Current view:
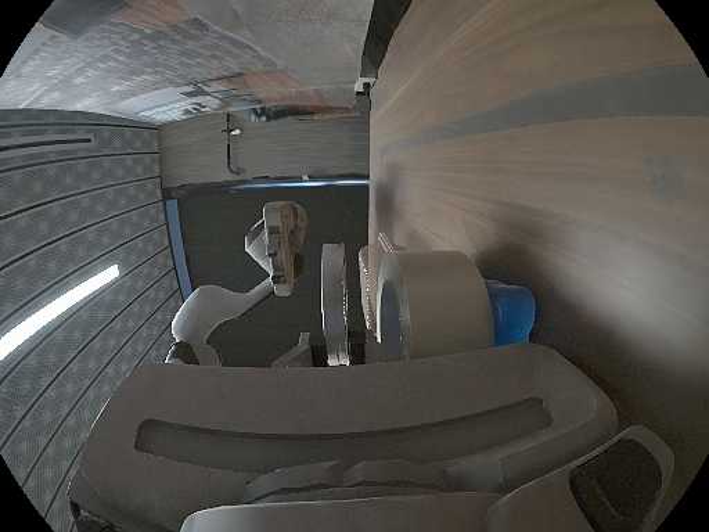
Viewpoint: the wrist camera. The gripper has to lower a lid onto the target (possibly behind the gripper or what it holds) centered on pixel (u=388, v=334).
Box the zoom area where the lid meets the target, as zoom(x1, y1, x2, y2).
zoom(220, 122, 630, 532)
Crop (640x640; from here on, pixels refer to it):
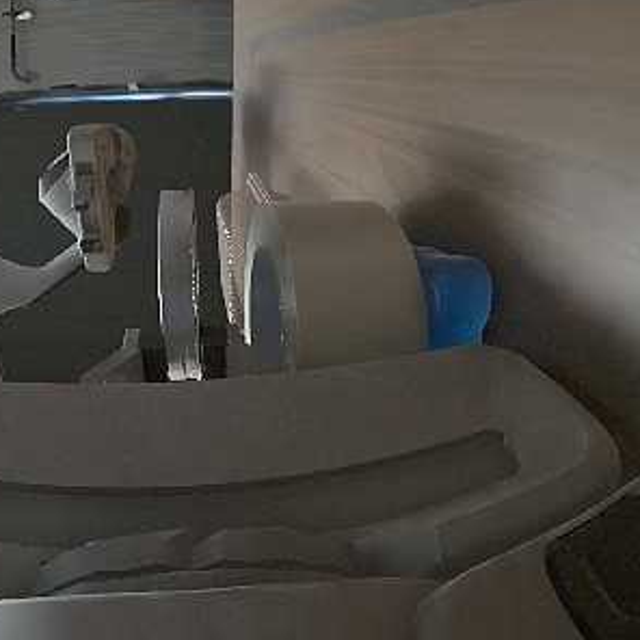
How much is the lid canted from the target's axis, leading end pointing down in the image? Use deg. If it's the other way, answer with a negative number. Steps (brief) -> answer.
Leading end at (196, 284)
10 mm back along its center line: (173, 285)
If it were straight, that would be at (173, 284)
The difference has a component of 0.4 px down in the image
At about 2.24 px/mm, that's 0.4 / 2.24 = 0.2 mm
Its back end leans asin(0.2 / 10) = 1° that way, so its leading end points up in the image
Answer: -1
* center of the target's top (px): (262, 331)
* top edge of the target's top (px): (256, 204)
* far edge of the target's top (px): (244, 326)
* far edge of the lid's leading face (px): (193, 288)
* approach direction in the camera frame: [1.00, -0.02, 0.07]
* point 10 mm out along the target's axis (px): (240, 332)
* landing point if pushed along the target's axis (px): (260, 281)
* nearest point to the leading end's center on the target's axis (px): (197, 334)
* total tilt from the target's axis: 1 deg
